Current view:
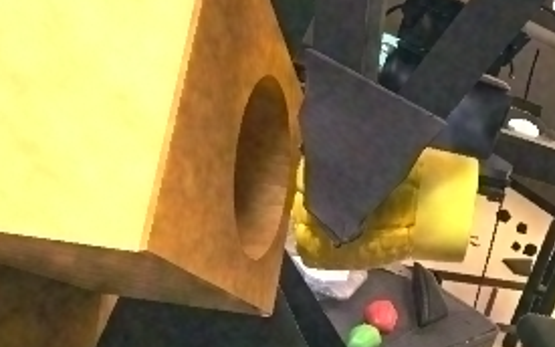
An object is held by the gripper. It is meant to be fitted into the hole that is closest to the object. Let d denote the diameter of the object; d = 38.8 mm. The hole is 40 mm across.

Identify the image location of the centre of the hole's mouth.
(266, 170)
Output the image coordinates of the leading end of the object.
(311, 188)
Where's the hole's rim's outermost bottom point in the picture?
(257, 259)
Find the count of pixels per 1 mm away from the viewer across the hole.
1.3
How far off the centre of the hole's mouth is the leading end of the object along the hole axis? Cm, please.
0.81 cm
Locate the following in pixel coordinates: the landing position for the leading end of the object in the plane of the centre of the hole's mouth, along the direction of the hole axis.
(277, 183)
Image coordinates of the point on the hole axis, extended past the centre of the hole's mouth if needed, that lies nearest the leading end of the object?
(302, 176)
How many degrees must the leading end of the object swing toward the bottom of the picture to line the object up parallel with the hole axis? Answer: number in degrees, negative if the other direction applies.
-1
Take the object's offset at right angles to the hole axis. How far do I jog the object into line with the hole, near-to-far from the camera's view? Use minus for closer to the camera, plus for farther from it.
-9.9 mm
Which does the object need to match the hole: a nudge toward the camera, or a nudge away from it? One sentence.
It needs a nudge toward the camera.
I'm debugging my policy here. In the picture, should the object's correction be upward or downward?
Upward
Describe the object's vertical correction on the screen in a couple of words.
Move it up
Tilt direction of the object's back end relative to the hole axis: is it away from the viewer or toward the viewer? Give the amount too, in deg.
0 degrees
